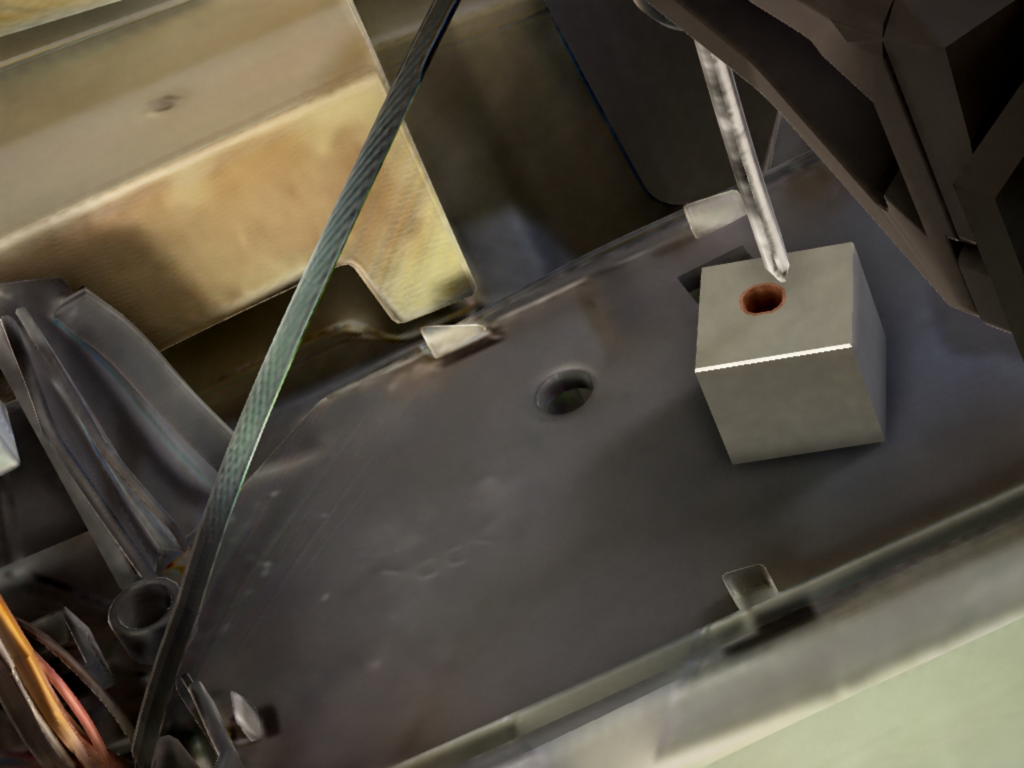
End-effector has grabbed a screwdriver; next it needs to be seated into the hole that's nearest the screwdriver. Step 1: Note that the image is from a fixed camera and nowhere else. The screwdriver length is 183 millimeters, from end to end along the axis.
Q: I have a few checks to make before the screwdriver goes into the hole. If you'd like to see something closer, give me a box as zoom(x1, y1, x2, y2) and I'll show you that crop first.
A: zoom(670, 150, 870, 350)
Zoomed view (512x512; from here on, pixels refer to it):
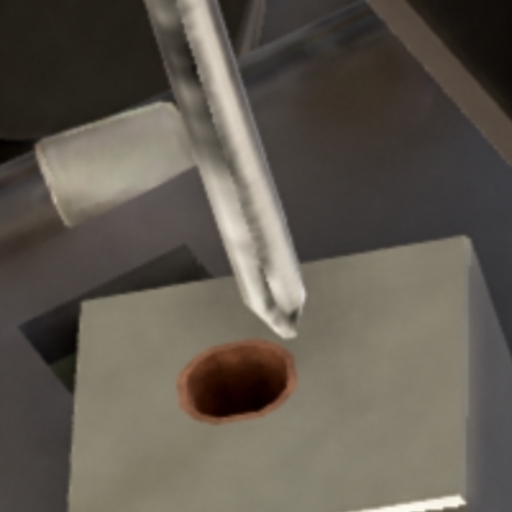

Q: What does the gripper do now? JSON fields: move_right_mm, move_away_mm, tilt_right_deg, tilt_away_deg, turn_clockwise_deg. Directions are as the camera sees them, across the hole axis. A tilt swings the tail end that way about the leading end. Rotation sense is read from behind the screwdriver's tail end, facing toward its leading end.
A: {"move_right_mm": -4.5, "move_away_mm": 0.4, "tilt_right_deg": -1, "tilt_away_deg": 15, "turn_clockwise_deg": 0}
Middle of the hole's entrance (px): (236, 381)
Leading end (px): (288, 333)
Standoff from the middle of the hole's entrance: 2.9 mm
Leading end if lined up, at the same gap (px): (226, 352)
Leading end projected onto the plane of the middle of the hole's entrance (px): (299, 362)
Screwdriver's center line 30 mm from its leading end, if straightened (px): (172, 20)
